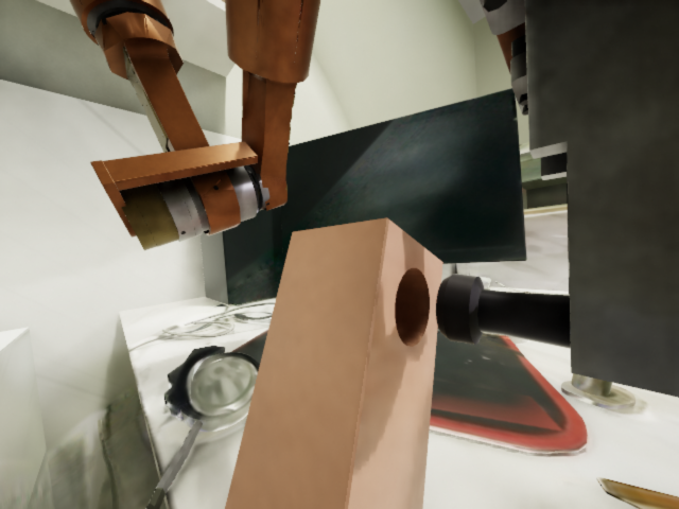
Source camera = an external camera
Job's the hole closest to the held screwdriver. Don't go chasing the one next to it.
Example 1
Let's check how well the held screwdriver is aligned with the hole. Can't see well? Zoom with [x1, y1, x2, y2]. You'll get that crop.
[310, 120, 590, 400]
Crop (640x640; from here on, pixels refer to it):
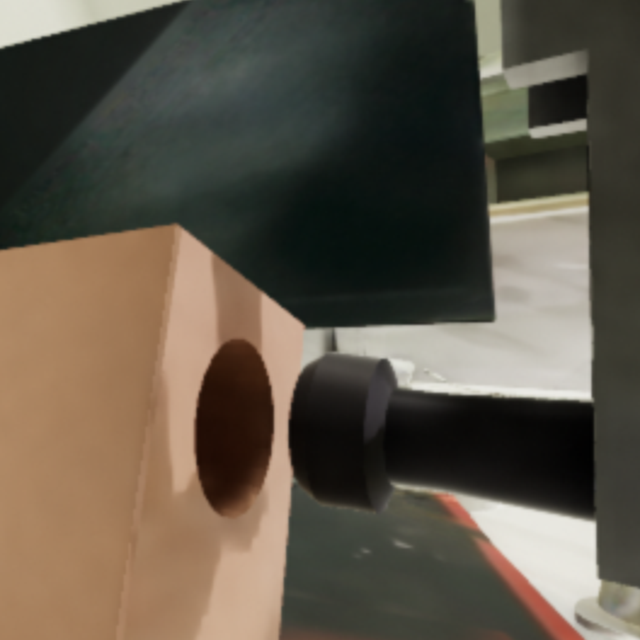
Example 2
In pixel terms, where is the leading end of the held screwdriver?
(310, 425)
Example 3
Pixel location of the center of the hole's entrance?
(238, 426)
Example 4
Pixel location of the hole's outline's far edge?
(274, 430)
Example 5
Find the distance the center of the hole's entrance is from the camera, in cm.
8.1 cm
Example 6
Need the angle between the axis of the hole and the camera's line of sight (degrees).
65 deg
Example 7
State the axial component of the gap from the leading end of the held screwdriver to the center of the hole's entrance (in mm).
8.6 mm
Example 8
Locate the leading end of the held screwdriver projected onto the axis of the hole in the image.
(304, 434)
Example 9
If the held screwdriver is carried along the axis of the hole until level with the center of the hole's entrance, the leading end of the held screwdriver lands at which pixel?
(246, 418)
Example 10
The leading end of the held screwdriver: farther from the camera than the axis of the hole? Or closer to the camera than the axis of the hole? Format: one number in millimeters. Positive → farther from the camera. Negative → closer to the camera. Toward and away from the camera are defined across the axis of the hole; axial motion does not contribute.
2.1
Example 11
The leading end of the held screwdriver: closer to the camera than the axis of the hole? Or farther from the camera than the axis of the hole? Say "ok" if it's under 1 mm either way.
farther
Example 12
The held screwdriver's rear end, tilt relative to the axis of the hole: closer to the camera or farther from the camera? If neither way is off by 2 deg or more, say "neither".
neither
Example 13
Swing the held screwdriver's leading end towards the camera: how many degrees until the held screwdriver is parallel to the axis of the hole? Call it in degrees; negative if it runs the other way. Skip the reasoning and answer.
-1
